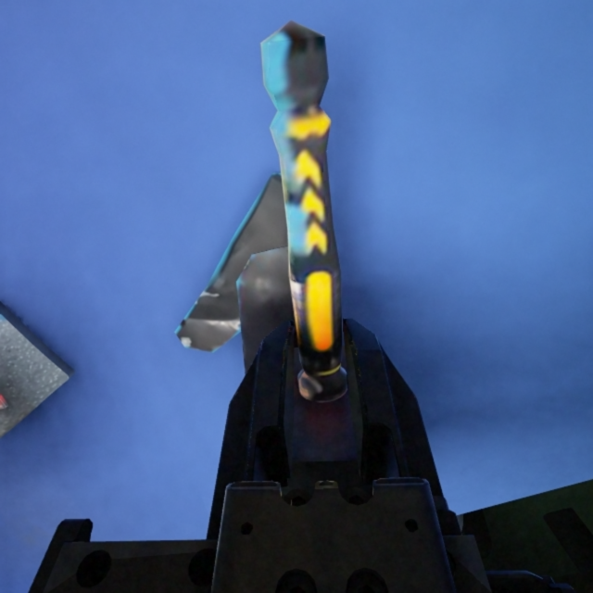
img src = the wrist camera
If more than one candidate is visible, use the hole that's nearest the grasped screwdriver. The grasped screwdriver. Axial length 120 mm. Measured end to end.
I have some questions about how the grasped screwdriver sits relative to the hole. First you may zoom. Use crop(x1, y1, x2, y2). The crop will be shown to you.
crop(150, 210, 430, 490)
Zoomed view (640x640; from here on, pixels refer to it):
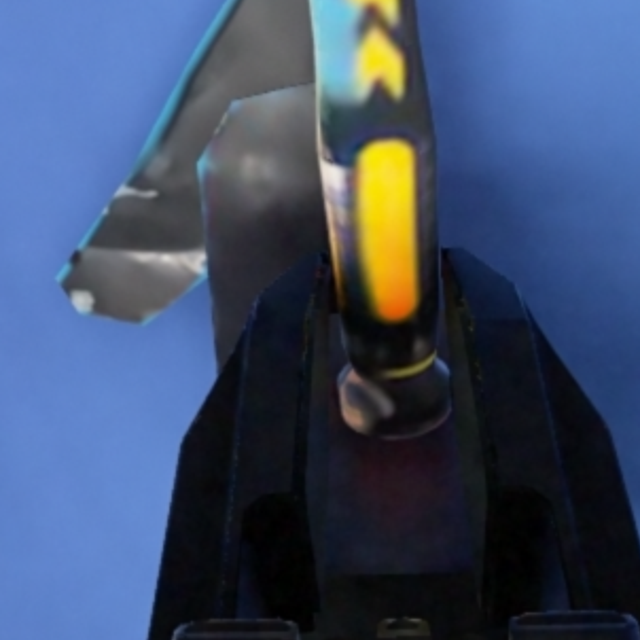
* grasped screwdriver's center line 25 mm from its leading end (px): (386, 298)
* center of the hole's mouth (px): (392, 387)
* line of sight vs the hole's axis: 43°
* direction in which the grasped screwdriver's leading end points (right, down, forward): [0.10, 0.81, 0.59]
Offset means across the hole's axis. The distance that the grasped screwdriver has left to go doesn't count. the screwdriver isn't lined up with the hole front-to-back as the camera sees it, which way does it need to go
back, away from the camera
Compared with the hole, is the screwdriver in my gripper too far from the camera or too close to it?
It's too close to the camera.
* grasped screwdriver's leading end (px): (395, 407)
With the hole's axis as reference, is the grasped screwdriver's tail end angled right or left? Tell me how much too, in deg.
1° left
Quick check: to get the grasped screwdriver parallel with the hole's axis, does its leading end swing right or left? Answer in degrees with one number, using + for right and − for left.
-1
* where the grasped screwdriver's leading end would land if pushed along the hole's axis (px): (397, 433)
